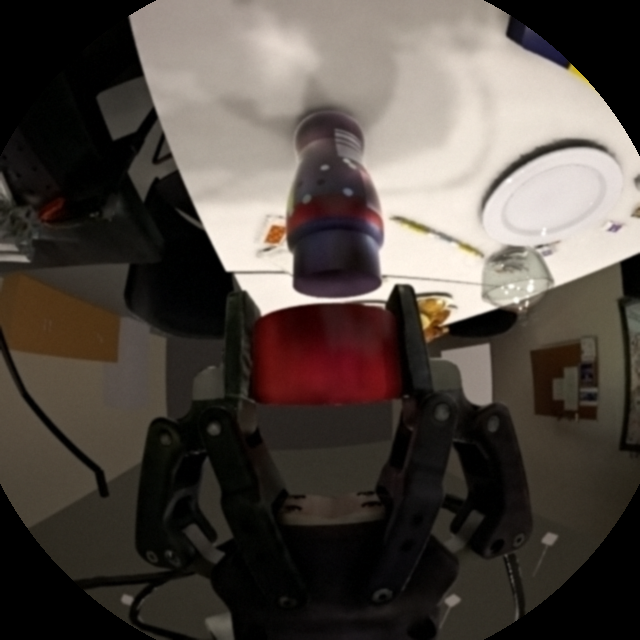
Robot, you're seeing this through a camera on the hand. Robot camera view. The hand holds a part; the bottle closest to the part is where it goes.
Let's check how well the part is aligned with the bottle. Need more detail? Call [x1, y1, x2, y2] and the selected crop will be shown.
[200, 160, 530, 490]
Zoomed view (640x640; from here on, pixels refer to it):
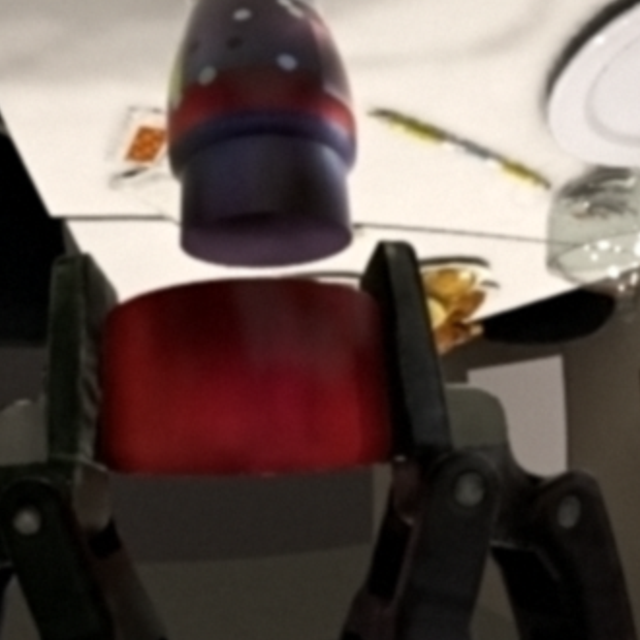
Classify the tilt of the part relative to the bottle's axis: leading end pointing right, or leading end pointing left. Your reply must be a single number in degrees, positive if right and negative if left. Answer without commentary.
0
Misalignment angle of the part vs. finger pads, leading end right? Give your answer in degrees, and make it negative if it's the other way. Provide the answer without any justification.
1
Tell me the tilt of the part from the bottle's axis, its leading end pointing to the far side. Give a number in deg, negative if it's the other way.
6
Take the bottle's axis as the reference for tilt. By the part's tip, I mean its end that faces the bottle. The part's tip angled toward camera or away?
away
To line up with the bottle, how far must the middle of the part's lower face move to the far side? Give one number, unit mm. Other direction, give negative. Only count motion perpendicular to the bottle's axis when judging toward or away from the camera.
20.2
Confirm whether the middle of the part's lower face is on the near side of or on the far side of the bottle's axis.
near side
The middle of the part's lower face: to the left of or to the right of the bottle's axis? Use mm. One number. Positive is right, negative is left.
-6.2
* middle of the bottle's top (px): (266, 246)
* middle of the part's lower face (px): (240, 324)
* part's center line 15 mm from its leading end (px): (243, 403)
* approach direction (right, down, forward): [-0.03, -0.98, 0.19]
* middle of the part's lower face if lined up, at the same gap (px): (271, 337)
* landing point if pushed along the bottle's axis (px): (237, 215)
